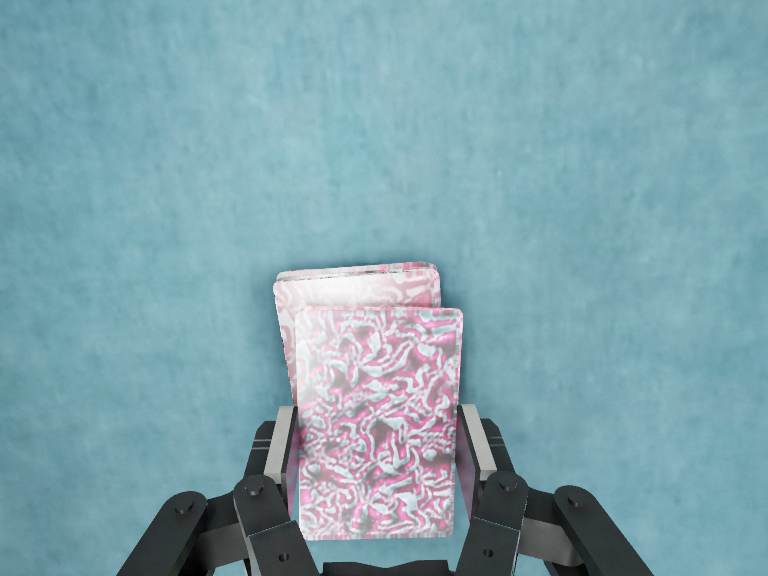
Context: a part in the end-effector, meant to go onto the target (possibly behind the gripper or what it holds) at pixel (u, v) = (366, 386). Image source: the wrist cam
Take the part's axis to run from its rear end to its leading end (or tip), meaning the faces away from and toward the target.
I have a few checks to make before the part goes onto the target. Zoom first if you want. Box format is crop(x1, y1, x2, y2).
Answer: crop(220, 176, 620, 576)
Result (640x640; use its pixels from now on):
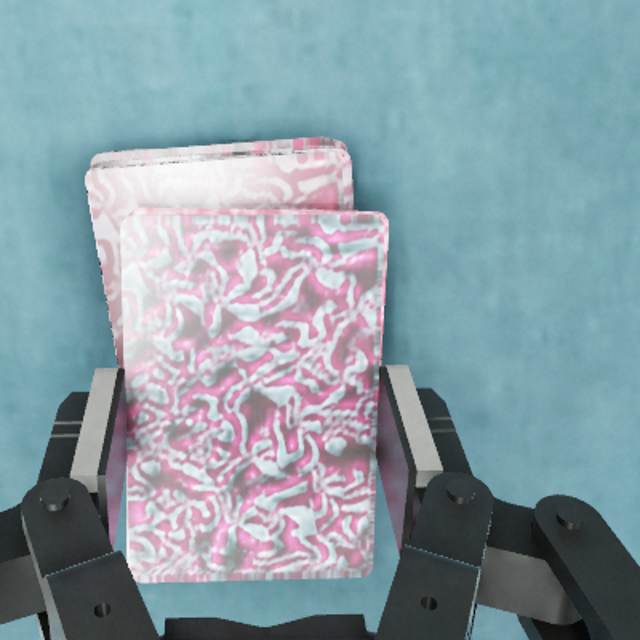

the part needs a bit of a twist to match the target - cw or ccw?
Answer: ccw

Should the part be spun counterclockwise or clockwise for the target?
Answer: Counterclockwise

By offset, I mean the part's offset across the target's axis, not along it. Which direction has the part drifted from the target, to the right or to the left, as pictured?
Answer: It has drifted to the right.

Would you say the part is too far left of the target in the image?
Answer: No

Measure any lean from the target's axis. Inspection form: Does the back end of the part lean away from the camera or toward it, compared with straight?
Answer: The back end leans 9° toward the camera.

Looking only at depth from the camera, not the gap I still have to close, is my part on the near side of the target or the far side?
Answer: It's on the far side.

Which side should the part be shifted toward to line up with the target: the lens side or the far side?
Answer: the lens side

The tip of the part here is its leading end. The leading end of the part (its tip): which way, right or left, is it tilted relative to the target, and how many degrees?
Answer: Left, 3°
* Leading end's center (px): (253, 397)
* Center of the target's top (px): (234, 336)
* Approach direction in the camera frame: [0.03, -0.34, 0.94]
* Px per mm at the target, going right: 4.2
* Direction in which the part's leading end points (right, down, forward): [-0.04, -0.19, 0.98]
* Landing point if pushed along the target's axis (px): (255, 368)
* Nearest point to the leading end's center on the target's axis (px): (231, 363)
